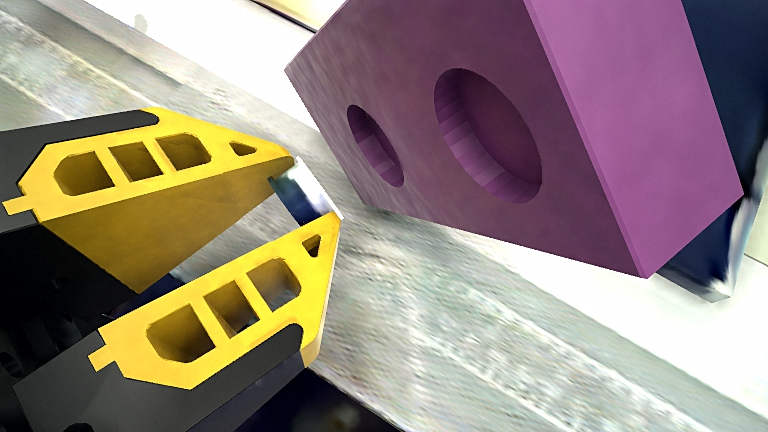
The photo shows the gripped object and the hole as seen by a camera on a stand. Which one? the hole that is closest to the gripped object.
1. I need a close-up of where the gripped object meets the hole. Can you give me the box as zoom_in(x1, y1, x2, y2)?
zoom_in(240, 40, 450, 250)
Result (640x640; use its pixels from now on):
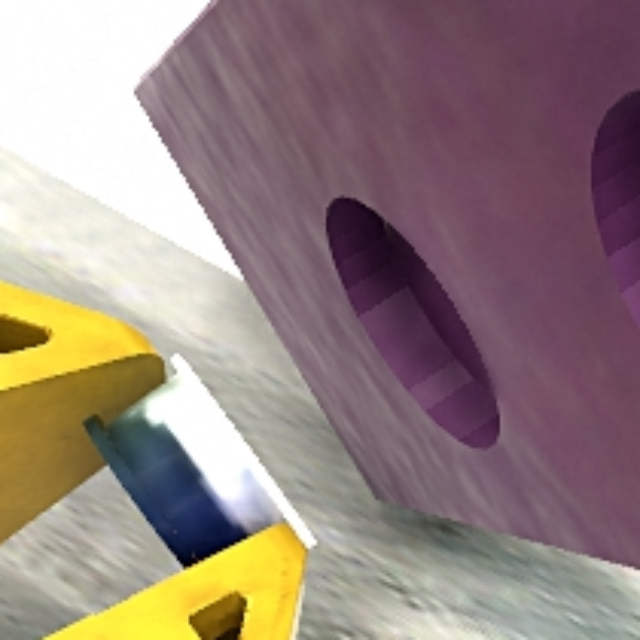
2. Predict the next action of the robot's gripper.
Tilt the gripped object's tail end 3° toward the top of the picture and 9° toward the viewer, pivoting on its leading end. Shift the gripped object 3.2 mm toward the viewer. Then slide it straight in.
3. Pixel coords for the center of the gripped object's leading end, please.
[248, 449]
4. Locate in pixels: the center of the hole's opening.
[410, 327]
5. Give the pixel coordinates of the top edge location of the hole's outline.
[330, 201]
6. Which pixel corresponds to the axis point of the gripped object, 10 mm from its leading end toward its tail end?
[161, 511]
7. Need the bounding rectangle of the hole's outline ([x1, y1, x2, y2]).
[326, 196, 499, 450]
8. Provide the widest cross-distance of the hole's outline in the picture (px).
293
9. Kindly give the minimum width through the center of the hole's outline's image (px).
89
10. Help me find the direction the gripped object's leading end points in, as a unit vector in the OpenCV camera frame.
[0.80, -0.59, 0.08]
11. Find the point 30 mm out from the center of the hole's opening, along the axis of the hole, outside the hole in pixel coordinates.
[144, 498]
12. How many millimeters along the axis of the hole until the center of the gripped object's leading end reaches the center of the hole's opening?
19.0 mm
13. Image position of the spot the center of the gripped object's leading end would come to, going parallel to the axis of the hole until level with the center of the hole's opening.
[409, 344]
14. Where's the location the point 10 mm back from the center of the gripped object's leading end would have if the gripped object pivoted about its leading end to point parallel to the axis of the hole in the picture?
[158, 506]
